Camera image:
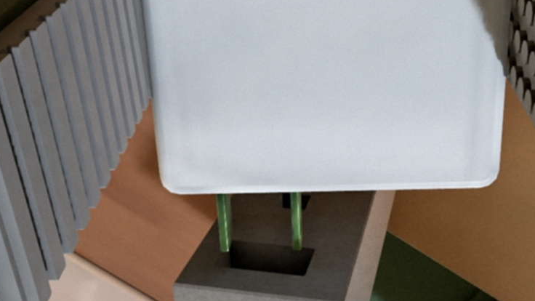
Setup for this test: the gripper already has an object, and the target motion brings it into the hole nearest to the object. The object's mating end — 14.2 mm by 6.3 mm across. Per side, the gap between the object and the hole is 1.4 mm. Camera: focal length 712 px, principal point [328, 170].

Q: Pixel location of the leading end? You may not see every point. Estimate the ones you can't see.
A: [262, 243]
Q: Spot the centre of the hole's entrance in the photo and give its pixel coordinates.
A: [265, 257]
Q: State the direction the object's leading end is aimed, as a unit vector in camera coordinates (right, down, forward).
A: [0.02, 0.93, 0.36]
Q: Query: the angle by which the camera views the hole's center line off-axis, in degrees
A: 57°
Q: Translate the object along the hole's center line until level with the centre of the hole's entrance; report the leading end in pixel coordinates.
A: [263, 263]
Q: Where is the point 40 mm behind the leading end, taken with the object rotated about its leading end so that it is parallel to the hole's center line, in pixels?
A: [250, 23]
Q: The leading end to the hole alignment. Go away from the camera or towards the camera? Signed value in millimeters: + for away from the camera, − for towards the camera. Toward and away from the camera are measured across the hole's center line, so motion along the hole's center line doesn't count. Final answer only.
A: 2
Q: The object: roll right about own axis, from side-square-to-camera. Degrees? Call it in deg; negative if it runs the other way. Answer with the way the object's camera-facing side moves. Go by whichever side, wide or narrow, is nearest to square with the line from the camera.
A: -6
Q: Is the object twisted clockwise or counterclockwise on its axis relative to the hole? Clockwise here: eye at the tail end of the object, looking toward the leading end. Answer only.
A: counterclockwise
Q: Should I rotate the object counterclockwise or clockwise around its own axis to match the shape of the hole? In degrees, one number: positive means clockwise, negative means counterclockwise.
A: 12
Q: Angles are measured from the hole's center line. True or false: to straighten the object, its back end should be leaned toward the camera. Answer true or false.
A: true
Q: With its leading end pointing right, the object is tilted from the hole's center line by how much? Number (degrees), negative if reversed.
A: 0
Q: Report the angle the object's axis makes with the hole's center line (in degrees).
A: 5°
